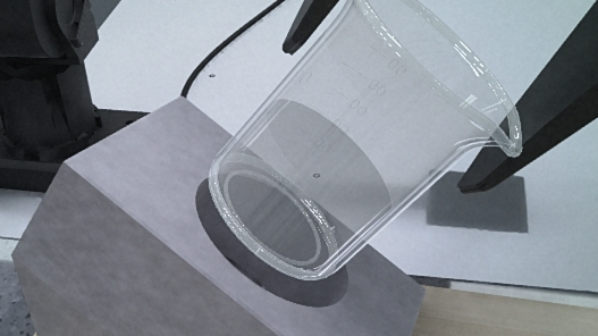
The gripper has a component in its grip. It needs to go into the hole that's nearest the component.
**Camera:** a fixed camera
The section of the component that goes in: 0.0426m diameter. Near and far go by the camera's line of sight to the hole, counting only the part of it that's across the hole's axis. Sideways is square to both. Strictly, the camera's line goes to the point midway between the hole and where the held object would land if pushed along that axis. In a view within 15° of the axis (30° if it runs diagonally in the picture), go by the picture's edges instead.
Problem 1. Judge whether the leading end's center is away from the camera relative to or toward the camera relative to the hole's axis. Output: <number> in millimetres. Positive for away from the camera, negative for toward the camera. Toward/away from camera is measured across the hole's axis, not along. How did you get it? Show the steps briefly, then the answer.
Leading end at [270, 218], hole at [274, 236]
Gap along the axis ≈ 3.4 mm
Pushed straight in, it lands at [263, 227]
Its miss has a component of 0.3 px away from the camera
Scale that way ≈ 1.86 px/mm
Offset = 0.3 / 1.86 = 0.2 mm
Final answer: 0.2
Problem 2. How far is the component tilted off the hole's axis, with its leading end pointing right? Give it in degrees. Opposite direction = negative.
-6
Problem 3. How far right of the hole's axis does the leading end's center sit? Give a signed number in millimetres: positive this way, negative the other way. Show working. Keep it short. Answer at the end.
Leading end at [270, 218], hole at [274, 236]
Gap along the axis ≈ 3.4 mm
Pushed straight in, it lands at [263, 227]
Its miss has a component of 13.4 px left
Scale that way ≈ 3.85 px/mm
Offset = 13.4 / 3.85 = 3.5 mm
Final answer: -3.5
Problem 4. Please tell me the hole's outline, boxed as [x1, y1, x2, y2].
[196, 173, 348, 307]
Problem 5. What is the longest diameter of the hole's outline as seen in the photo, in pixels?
182 px
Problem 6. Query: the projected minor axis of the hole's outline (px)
89 px
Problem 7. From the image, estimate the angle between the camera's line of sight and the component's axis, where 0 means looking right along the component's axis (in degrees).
62°
